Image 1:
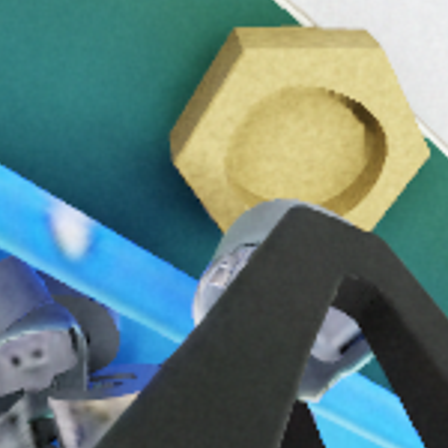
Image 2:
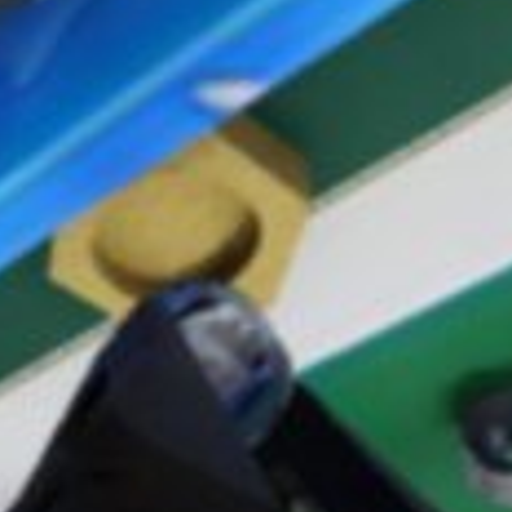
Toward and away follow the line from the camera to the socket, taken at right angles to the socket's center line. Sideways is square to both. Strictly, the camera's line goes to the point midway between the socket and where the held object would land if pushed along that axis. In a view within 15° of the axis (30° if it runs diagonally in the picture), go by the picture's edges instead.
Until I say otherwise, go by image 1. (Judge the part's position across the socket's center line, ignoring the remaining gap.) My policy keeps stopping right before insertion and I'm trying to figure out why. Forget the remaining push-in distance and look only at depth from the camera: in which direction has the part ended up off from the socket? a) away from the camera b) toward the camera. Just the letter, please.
b
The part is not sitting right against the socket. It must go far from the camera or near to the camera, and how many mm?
Far from the camera, by 4 mm.
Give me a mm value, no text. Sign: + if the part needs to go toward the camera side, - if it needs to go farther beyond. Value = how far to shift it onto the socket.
-4
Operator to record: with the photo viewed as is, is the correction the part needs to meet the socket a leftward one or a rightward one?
Rightward
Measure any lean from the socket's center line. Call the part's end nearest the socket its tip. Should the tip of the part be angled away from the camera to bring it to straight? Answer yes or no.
no
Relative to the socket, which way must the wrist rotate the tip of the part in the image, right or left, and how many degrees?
Left, 18.8 degrees
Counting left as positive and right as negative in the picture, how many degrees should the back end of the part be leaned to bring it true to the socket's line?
-18.8°
